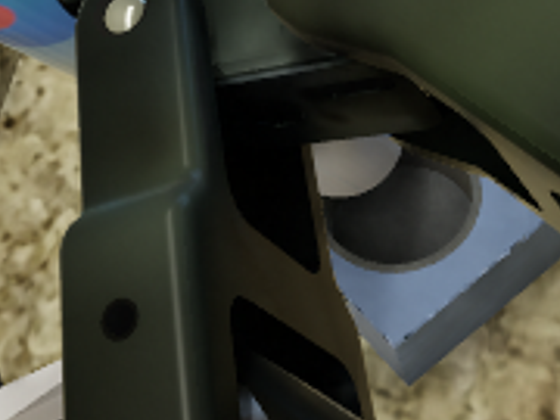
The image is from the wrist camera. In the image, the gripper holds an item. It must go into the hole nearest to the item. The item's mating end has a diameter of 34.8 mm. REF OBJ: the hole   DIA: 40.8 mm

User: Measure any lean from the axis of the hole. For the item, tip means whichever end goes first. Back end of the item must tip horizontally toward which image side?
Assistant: Right
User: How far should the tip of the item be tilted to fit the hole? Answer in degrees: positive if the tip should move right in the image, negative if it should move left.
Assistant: -10.6°
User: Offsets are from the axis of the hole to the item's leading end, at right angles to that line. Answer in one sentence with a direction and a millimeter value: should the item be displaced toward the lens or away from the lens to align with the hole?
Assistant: It should be displaced 16.4 mm toward the lens.
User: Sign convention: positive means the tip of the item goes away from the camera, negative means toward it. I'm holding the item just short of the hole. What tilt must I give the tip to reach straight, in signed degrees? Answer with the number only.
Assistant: -16.6
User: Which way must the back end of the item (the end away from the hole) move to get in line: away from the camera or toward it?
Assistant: Away from the camera
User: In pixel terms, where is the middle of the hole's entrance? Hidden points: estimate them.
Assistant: x=393, y=193
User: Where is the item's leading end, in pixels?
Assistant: x=341, y=135
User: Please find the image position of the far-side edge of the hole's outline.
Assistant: x=372, y=130
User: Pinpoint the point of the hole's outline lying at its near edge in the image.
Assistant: x=415, y=262
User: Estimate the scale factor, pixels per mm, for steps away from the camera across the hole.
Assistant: 3.4
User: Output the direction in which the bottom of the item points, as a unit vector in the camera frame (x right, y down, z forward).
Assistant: [0.46, 0.22, 0.86]
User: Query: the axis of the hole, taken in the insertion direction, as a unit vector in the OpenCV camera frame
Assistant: [0.34, 0.53, 0.78]
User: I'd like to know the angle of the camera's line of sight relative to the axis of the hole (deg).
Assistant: 26.2
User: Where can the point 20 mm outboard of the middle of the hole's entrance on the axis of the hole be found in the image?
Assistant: x=383, y=160
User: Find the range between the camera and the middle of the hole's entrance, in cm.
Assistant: 31.9 cm
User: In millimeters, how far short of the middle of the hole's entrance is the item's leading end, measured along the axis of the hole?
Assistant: 9.6 mm
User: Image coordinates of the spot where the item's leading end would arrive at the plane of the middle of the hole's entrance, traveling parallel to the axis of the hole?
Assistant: x=346, y=151
